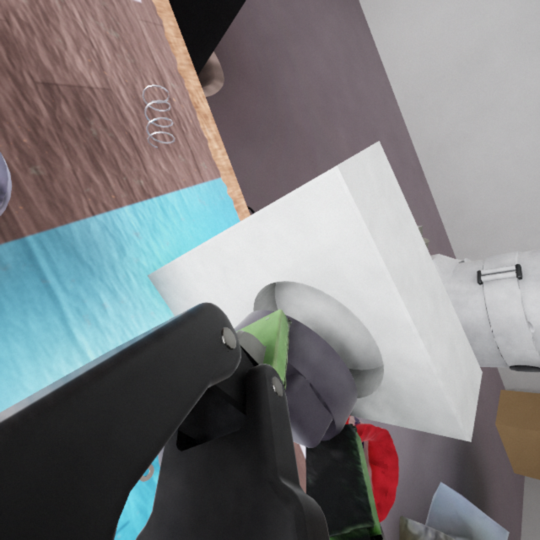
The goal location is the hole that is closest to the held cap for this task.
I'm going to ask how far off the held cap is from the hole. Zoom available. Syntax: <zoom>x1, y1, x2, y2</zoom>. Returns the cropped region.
<zoom>190, 260, 450, 520</zoom>
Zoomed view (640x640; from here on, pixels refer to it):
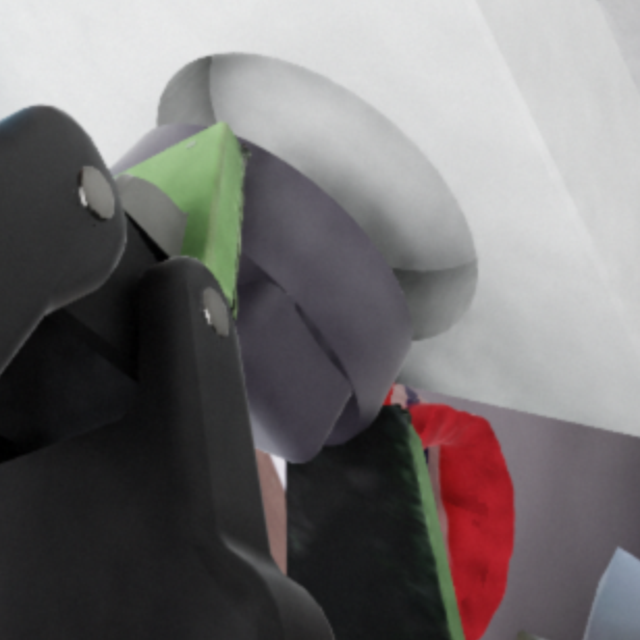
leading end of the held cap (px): x=257, y=251
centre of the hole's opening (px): x=295, y=204
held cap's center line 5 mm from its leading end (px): x=243, y=271
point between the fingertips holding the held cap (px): x=267, y=293
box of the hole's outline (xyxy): [156, 52, 478, 341]
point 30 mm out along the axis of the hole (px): x=194, y=336
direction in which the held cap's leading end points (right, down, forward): [0.60, -0.53, 0.60]
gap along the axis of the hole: 3.1 mm

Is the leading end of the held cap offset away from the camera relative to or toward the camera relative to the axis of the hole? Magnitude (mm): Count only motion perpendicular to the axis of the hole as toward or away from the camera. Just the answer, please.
away, 15.4 mm

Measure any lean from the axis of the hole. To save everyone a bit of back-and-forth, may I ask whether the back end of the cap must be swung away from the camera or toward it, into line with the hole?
Toward

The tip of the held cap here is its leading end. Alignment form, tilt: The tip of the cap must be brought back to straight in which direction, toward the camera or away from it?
The tip must be brought back 3° away from the camera.
